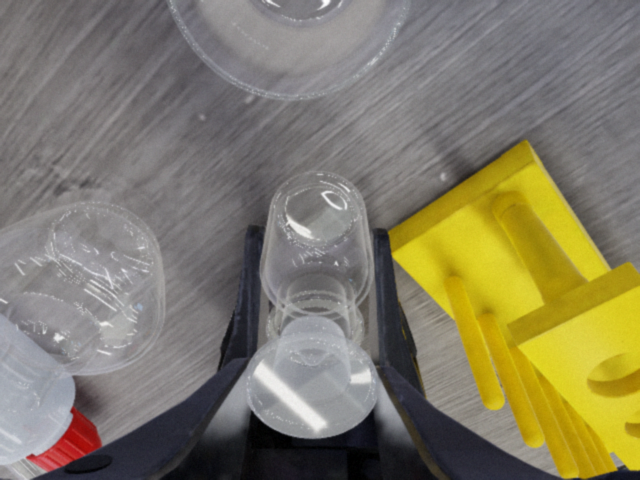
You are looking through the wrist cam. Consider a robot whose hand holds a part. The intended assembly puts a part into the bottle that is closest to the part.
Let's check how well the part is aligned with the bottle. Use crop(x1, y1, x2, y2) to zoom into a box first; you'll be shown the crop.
crop(220, 270, 380, 430)
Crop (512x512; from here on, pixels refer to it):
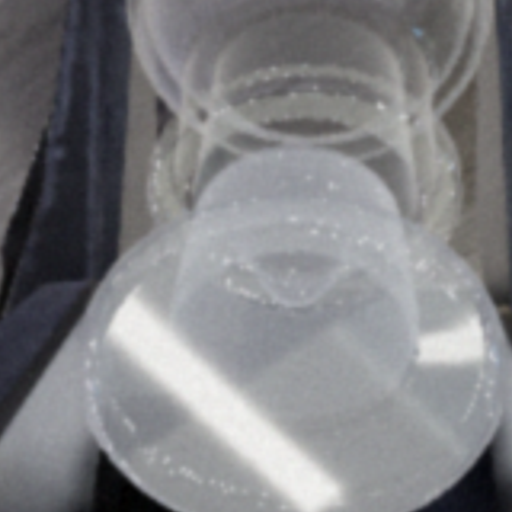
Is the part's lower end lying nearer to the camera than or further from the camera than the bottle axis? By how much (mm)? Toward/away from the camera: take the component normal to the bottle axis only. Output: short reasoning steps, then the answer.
Leading end at (297, 230), bottle at (304, 205)
Gap along the axis ≈ 4.0 mm
Pushed straight in, it lands at (298, 202)
Its miss has a component of 2.9 px nearer to the camera
Scale that way ≈ 6.74 px/mm
Offset = 2.9 / 6.74 = 0.4 mm
So: 0.4 mm nearer
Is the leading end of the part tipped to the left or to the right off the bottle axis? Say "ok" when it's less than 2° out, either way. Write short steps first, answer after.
Leading end at (297, 230)
20 mm back along its center line: (292, 370)
If it were straight, that would be at (292, 395)
The difference has a component of 0.9 px to the left
At about 11.03 px/mm, that's 0.9 / 11.03 = 0.1 mm
Its tail end leans asin(0.1 / 20) = 0° that way
So: ok
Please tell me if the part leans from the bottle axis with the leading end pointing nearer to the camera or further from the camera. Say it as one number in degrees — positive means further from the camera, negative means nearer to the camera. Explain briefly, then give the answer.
If it were straight, the part would be seen about 47° from end-on
It's seen about 38° from end-on
Its tail end leans 47 - 38 = 9° nearer to the camera, so its leading end points further from the camera
So: 9
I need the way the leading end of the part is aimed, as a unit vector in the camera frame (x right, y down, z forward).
[0.01, -0.43, 0.90]
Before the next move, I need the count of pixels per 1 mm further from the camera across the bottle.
6.7
